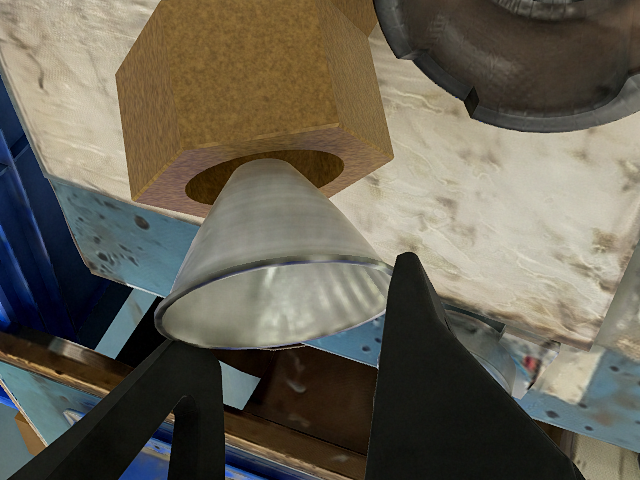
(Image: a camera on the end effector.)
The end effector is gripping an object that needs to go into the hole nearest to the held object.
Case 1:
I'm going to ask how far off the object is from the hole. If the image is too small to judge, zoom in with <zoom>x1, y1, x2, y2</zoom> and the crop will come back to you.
<zoom>60, 40, 430, 410</zoom>
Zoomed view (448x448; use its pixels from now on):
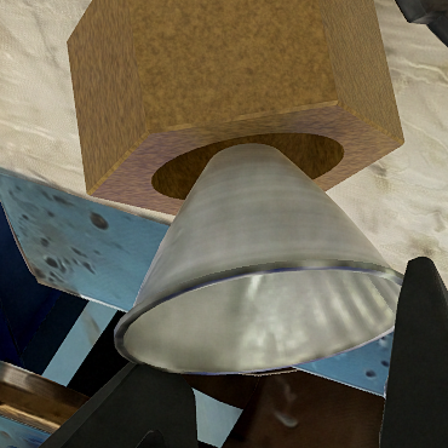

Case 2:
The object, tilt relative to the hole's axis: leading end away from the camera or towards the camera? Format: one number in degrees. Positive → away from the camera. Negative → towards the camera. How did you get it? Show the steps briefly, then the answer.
If it were straight, the object would be seen about 71° from end-on
It's seen about 60° from end-on
Its tail end leans 71 - 60 = 11° towards the camera, so its leading end points away from the camera
Answer: 11

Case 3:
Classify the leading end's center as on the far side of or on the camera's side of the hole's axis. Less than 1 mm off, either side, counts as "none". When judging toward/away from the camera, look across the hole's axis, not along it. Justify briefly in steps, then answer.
Leading end at (245, 163), hole at (249, 170)
Gap along the axis ≈ 2.3 mm
Pushed straight in, it lands at (243, 152)
Its miss has a component of 18.8 px towards the camera
Scale that way ≈ 1.74 px/mm
Offset = 18.8 / 1.74 = 10.8 mm
Answer: Camera's side
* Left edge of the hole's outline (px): (152, 186)
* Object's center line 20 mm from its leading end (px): (260, 266)
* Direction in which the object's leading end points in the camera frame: [-0.16, -0.90, 0.41]
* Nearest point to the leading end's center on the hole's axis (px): (251, 181)
